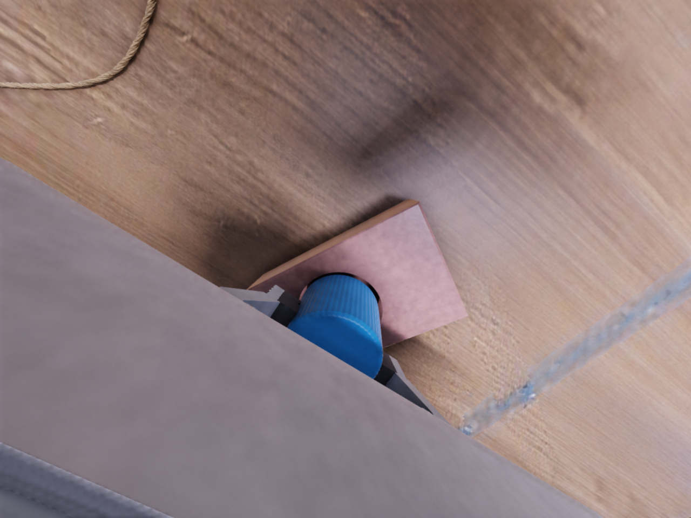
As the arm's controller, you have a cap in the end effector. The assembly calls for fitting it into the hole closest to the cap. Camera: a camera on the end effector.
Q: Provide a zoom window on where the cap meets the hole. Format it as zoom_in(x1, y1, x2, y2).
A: zoom_in(250, 220, 400, 370)
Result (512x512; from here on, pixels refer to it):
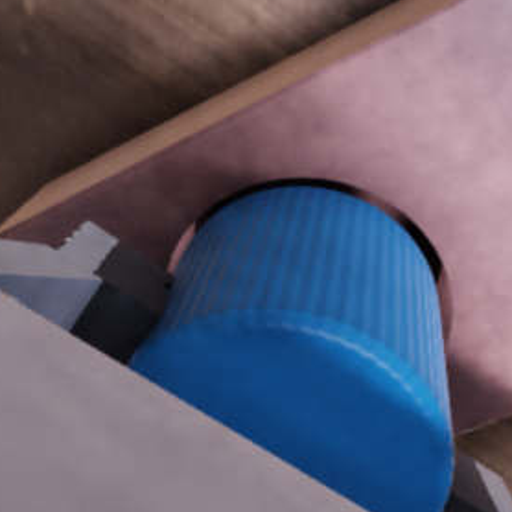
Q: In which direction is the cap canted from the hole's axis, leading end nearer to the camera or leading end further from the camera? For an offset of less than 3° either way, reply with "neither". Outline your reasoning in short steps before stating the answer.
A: Leading end at [304, 308]
30 mm back along its center line: [278, 447]
If it were straight, that would be at [280, 445]
The difference has a component of 1.6 px further from the camera
At about 6.78 px/mm, that's 1.6 / 6.78 = 0.2 mm
Its back end leans asin(0.2 / 30) = 0° that way
=> neither
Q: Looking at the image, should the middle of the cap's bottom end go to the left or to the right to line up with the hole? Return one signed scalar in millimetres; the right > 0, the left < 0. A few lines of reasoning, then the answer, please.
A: Leading end at [304, 308], hole at [306, 311]
Gap along the axis ≈ 2.1 mm
Pushed straight in, it lands at [305, 301]
Its miss has a component of 2.9 px to the left
Scale that way ≈ 6.24 px/mm
Offset = 2.9 / 6.24 = 0.5 mm
=> 0.5
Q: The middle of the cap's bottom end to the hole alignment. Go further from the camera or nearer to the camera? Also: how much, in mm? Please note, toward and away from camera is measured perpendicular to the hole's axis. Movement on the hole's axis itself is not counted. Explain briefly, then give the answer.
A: Leading end at [304, 308], hole at [306, 311]
Gap along the axis ≈ 2.1 mm
Pushed straight in, it lands at [305, 301]
Its miss has a component of 10.3 px nearer to the camera
Scale that way ≈ 5.42 px/mm
Offset = 10.3 / 5.42 = 1.9 mm
=> Further, 1.9 mm
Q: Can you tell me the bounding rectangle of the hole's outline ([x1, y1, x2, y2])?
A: [164, 177, 452, 430]
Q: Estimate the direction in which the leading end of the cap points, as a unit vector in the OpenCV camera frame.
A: [0.07, -0.33, 0.94]
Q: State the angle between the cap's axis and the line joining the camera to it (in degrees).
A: 33°
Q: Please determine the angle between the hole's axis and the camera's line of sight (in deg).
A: 33°
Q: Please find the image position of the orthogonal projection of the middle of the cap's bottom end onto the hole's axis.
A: [305, 318]
